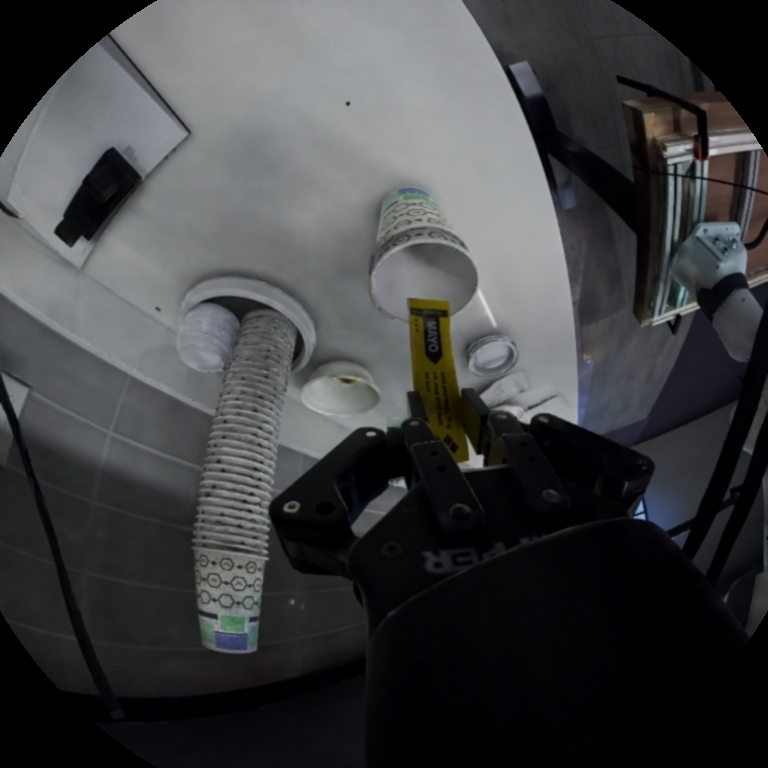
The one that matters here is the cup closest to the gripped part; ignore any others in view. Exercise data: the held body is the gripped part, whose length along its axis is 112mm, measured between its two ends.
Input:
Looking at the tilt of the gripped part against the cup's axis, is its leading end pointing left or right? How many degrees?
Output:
Right, 3°

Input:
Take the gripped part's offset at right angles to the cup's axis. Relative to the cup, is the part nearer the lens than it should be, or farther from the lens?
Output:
Nearer

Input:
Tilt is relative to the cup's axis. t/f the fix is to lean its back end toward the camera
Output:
true

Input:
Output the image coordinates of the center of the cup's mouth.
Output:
[425, 287]

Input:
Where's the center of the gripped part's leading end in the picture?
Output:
[427, 299]

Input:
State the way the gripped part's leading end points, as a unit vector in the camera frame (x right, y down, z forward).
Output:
[-0.03, -0.92, 0.39]

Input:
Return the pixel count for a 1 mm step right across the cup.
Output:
1.3

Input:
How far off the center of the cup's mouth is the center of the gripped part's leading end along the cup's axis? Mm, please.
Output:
31.7 mm

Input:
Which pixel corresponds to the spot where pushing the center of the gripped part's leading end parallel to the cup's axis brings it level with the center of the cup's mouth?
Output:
[422, 271]

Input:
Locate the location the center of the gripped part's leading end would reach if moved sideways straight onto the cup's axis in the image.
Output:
[430, 315]

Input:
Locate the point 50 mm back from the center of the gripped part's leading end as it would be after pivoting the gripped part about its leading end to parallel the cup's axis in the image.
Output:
[438, 357]

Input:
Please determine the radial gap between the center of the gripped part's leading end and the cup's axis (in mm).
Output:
16.8 mm
